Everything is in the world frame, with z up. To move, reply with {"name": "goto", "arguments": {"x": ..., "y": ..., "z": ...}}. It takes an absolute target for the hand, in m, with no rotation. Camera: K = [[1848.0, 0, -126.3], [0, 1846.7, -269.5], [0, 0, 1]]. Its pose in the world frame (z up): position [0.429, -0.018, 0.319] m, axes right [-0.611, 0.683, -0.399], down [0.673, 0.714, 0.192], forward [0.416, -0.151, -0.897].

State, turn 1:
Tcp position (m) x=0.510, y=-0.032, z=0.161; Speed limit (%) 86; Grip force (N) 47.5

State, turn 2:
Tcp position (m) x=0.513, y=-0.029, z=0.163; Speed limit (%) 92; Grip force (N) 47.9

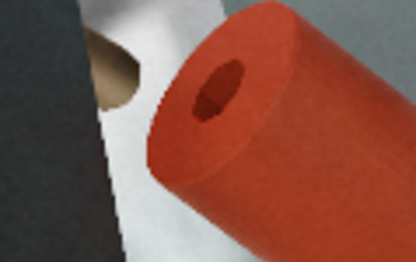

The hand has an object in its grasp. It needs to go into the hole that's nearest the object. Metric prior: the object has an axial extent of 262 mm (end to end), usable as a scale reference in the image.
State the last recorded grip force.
47.9 N
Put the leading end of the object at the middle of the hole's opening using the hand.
{"name": "goto", "arguments": {"x": 0.507, "y": -0.022, "z": 0.161}}
